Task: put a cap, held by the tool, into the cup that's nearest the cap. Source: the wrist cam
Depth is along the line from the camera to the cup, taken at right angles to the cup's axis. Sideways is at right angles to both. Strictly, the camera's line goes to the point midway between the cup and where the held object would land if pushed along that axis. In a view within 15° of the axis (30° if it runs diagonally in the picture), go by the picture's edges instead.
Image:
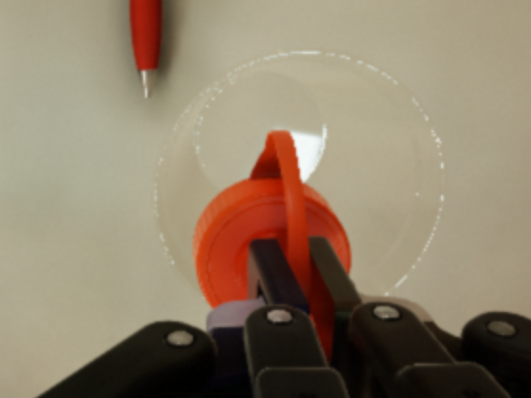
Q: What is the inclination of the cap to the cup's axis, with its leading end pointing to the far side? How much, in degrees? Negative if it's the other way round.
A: -0.3
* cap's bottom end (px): (266, 242)
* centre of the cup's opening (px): (299, 197)
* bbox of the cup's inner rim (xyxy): [158, 55, 441, 325]
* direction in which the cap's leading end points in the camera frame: [-0.01, -0.29, 0.96]
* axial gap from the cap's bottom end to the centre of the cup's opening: 0.0250 m
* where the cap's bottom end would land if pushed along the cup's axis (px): (253, 212)
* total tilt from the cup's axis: 0.7°
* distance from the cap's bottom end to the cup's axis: 0.0148 m
